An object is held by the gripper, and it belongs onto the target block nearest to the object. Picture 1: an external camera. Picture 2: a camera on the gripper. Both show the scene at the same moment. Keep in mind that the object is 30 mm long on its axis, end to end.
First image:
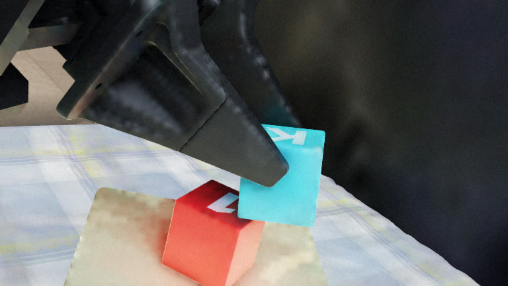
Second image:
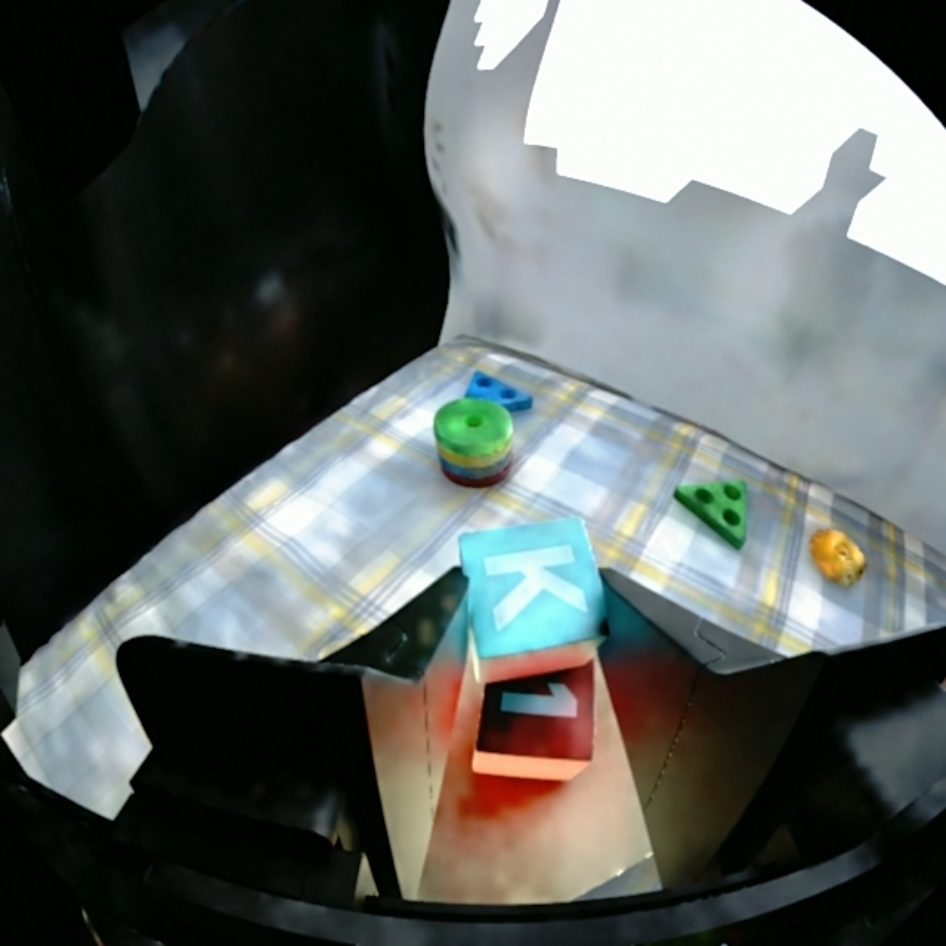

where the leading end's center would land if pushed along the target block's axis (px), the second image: (520, 630)

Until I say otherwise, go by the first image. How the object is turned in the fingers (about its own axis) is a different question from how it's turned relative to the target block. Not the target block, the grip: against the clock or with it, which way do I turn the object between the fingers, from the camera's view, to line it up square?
with
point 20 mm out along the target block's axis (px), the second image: (551, 675)
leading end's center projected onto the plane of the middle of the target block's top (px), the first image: (276, 217)
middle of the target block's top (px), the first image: (224, 202)

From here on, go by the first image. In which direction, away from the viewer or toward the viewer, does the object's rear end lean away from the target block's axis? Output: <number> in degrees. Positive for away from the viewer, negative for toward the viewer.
3

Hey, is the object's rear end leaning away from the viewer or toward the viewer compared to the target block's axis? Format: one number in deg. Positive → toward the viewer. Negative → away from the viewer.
-3
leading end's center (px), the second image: (522, 624)
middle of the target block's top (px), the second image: (539, 703)

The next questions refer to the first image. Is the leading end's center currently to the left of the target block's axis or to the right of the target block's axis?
right

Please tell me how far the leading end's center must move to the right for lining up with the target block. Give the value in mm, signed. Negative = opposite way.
-22.0

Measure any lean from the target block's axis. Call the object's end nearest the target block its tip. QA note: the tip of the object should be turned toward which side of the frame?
Left
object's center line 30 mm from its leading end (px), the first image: (286, 137)

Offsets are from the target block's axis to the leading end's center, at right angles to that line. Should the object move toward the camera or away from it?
away
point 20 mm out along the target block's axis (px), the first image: (236, 157)
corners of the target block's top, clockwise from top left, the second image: (488, 647), (596, 656), (594, 761), (474, 752)

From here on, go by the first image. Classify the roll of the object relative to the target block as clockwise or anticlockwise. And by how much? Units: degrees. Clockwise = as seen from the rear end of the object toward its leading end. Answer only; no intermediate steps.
anticlockwise, 16 degrees
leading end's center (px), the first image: (279, 208)
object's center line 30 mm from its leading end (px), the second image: (534, 583)

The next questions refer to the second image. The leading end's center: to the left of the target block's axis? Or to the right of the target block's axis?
left

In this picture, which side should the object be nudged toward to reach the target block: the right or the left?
It should be nudged toward the right.
